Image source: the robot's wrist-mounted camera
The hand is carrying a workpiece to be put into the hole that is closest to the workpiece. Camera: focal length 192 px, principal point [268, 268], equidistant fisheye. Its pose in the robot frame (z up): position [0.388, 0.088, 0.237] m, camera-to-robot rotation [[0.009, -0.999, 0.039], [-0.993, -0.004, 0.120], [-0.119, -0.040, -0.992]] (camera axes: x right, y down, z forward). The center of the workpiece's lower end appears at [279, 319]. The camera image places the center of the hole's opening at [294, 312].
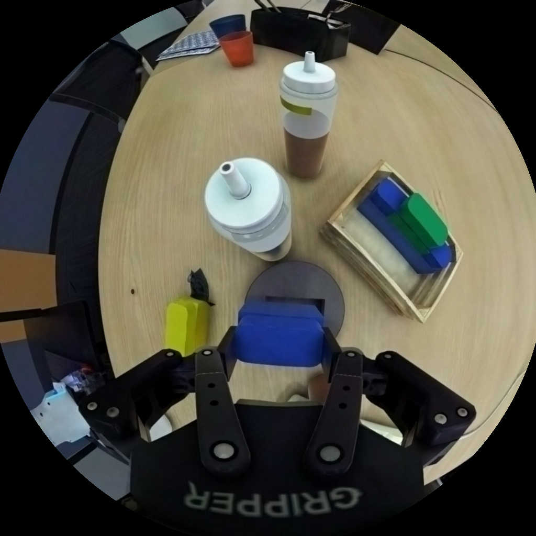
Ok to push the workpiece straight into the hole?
No. Swing the workpiece's rear end 4° left and 5° up in the image, pivoting on its leading end. Shift the workpiece 14 mm right. Then slide it straight in.

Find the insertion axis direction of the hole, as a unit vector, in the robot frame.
[0.00, 0.00, -1.00]

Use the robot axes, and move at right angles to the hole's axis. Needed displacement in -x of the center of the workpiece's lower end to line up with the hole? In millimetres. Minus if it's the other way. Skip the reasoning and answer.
0

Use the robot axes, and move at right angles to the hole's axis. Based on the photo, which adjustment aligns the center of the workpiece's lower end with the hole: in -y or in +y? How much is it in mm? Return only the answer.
14 mm -y

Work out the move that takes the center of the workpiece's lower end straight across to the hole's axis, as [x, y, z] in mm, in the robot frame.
[0.3, -14.0, 0.0]

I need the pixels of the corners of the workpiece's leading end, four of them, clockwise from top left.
[246, 299], [315, 305], [311, 336], [245, 331]

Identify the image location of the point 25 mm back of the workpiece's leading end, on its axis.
[279, 328]

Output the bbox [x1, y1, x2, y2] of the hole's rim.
[263, 295, 325, 328]

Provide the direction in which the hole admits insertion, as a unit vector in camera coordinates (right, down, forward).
[0.12, 0.04, 0.99]

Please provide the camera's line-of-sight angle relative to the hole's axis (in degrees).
11

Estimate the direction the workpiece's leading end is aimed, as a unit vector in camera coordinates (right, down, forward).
[0.06, -0.06, 1.00]

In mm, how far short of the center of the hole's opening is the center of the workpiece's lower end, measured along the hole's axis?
Hard to tell from nearly end-on: about 25 to 47 mm. A side view would settle it.

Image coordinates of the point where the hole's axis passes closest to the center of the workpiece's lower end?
[295, 319]

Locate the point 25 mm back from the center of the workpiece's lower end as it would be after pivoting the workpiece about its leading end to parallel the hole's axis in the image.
[277, 326]

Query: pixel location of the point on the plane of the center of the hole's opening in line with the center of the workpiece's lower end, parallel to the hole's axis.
[281, 312]
